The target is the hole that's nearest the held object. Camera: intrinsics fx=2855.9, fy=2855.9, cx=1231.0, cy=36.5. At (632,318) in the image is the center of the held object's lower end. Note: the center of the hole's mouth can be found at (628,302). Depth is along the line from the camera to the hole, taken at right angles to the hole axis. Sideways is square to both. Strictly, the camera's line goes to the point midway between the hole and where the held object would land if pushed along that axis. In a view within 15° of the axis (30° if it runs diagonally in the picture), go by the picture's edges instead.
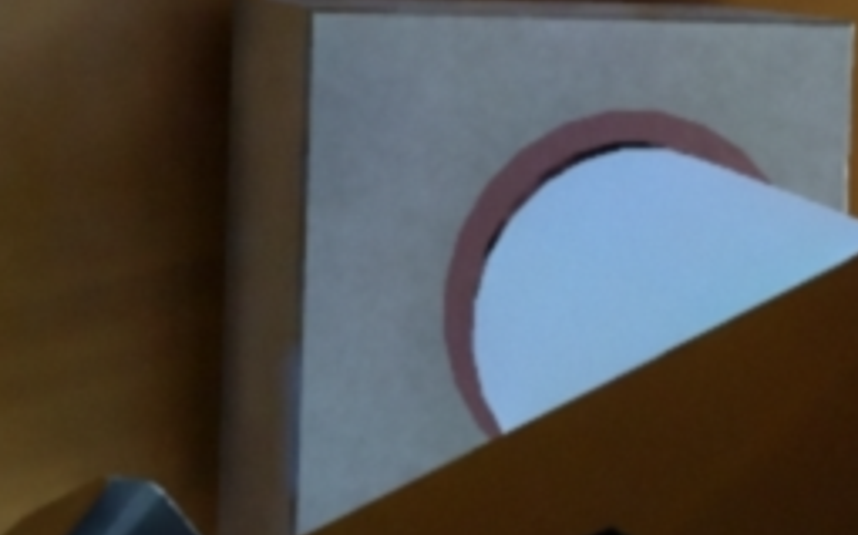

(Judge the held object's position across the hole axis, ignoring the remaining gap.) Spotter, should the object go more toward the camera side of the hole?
No
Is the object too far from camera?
No
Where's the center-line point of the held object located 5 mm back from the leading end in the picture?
(653,330)
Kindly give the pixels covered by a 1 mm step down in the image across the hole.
12.5
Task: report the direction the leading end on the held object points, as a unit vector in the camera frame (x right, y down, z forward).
[-0.47, -0.08, 0.88]
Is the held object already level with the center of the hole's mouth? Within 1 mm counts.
No
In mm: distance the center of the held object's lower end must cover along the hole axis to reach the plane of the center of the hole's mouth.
27.9 mm
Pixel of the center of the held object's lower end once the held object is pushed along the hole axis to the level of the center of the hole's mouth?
(534,272)
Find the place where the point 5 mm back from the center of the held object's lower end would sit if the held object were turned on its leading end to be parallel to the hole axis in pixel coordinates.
(652,328)
